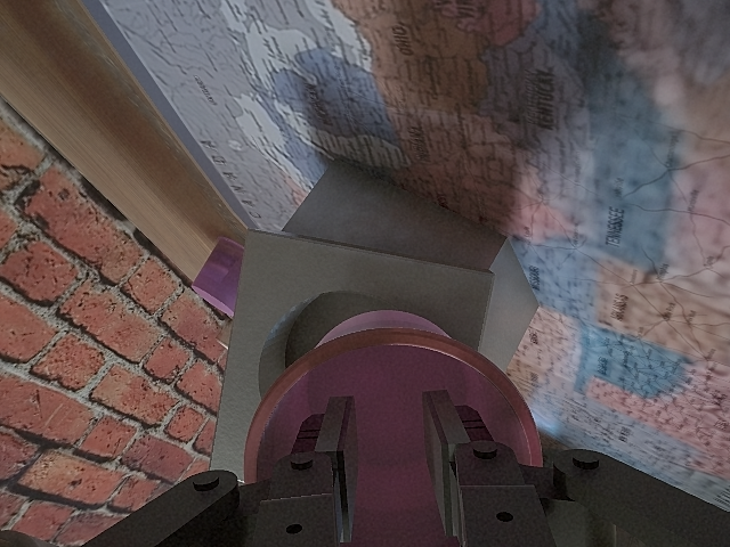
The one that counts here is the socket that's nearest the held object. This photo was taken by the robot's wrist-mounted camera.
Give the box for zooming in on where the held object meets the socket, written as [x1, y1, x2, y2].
[130, 127, 550, 547]
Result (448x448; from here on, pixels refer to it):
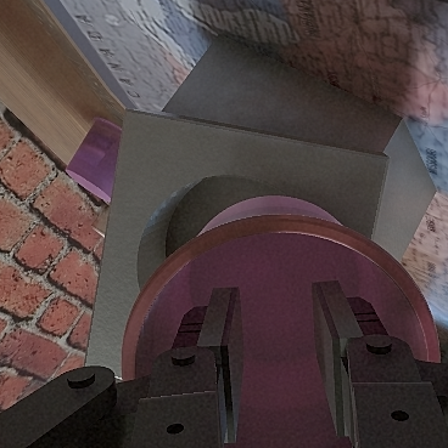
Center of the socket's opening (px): (229, 271)
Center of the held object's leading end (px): (273, 281)
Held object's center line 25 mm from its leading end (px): (276, 316)
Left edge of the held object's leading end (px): (184, 282)
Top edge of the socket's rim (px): (228, 174)
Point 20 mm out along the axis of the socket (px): (215, 287)
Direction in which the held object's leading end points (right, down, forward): [0.01, -0.17, 0.99]
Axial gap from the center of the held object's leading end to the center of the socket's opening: 12.6 mm
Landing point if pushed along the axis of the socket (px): (278, 271)
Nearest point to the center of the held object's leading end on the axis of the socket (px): (221, 280)
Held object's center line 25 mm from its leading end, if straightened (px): (262, 305)
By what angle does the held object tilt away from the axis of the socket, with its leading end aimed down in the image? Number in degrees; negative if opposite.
-6.9
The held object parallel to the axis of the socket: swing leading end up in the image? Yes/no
No
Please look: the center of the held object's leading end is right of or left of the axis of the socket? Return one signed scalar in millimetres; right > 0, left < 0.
+16.9
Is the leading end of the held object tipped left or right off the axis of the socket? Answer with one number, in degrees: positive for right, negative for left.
-8.9
